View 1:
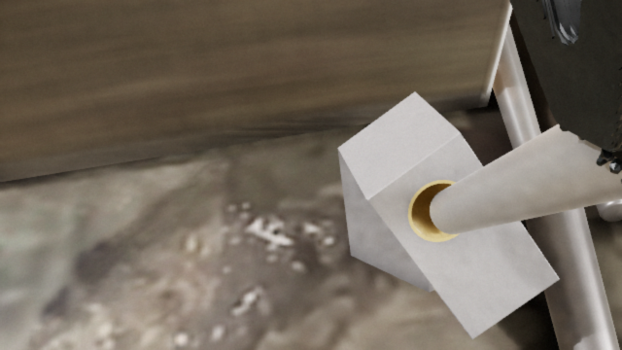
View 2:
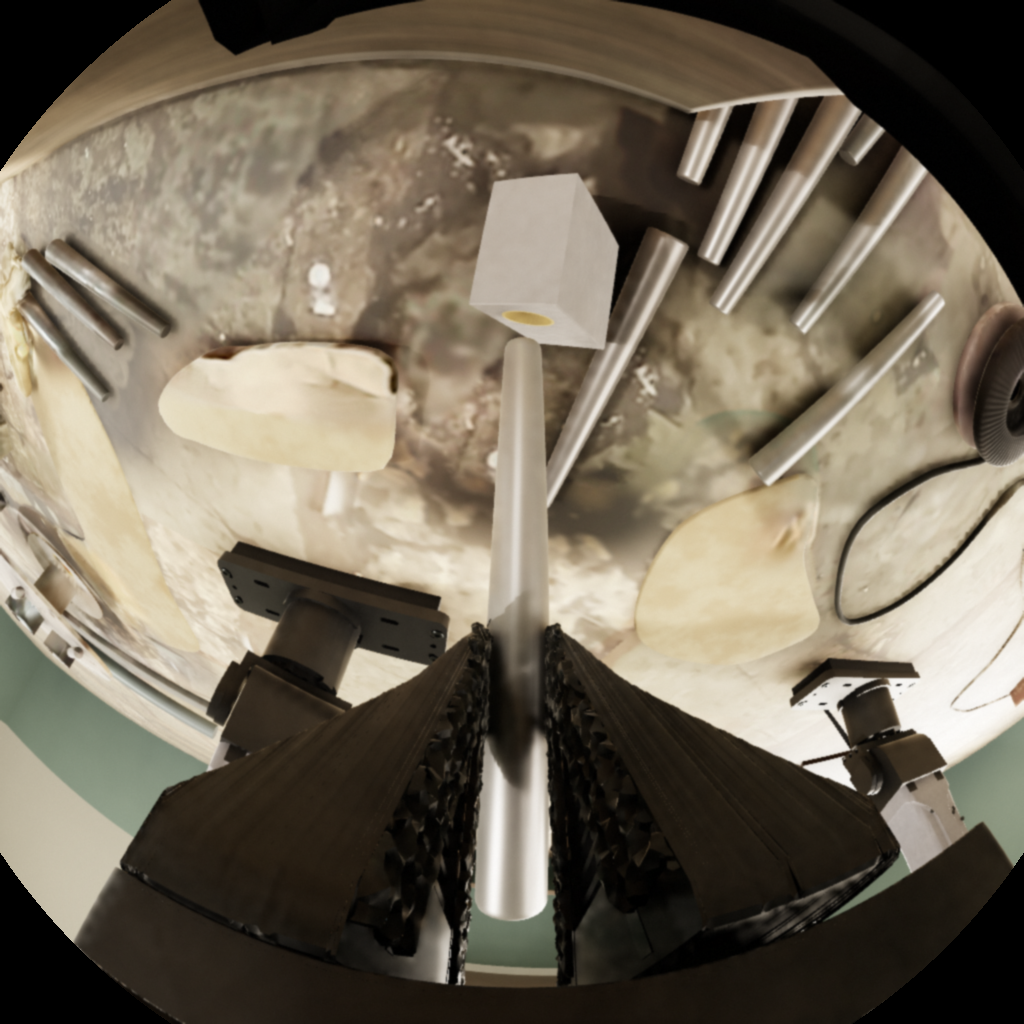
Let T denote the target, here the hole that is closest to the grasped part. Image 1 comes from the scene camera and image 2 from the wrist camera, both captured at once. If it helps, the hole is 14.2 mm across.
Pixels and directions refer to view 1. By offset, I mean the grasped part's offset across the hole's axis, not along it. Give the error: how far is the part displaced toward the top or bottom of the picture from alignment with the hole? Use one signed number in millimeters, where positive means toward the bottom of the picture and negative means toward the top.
-3.5 mm
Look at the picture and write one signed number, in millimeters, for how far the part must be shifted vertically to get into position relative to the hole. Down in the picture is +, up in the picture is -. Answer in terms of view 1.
+3.5 mm
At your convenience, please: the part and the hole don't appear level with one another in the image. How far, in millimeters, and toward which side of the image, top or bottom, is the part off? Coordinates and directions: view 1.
Toward the top, 3.5 mm
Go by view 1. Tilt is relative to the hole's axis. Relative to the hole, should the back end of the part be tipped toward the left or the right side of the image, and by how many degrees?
Toward the left side, 3 degrees
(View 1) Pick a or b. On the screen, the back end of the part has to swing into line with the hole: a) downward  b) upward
a
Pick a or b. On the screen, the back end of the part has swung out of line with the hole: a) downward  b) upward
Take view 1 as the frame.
b
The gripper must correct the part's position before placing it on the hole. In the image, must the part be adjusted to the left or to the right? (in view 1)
To the right
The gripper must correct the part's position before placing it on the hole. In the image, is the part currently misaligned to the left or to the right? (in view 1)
To the left
